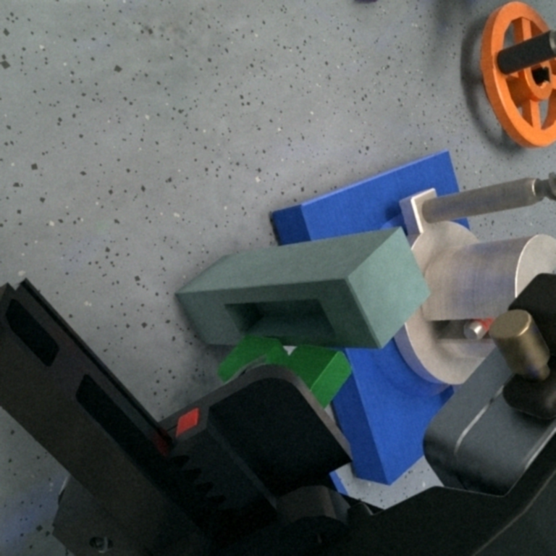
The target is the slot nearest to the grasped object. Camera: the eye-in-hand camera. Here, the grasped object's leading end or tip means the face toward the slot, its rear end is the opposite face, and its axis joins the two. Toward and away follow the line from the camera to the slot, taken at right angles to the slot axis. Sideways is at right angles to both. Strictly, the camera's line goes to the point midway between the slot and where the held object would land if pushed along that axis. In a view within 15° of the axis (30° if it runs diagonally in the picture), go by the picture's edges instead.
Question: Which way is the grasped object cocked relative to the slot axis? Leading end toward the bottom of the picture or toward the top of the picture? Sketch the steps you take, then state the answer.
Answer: Leading end at (297, 349)
10 mm back along its center line: (280, 370)
If it were straight, that would be at (279, 367)
The difference has a component of 3.3 px toward the bottom of the picture
At about 2.99 px/mm, that's 3.3 / 2.99 = 1.1 mm
Its rear end leans asin(1.1 / 10) = 6° that way, so its leading end points toward the top of the picture
=> up

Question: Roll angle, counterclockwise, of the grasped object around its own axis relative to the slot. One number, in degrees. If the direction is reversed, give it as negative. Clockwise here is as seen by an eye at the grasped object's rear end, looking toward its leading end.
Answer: -6

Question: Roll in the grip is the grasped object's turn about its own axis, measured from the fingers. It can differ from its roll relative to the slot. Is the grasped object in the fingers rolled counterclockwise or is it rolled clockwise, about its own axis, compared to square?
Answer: clockwise

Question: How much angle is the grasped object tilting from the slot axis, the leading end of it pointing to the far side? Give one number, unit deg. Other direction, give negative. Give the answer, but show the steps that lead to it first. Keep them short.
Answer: If it were straight, the grasped object would be seen about 58° from end-on
It's seen about 66° from end-on
Its rear end leans 66 - 58 = 8° to the far side, so its leading end points to the near side
=> -8
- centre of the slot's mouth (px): (275, 318)
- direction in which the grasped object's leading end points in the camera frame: [0.59, -0.66, 0.47]
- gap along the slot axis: 2.4 mm
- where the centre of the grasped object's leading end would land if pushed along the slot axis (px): (301, 345)
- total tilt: 9 degrees
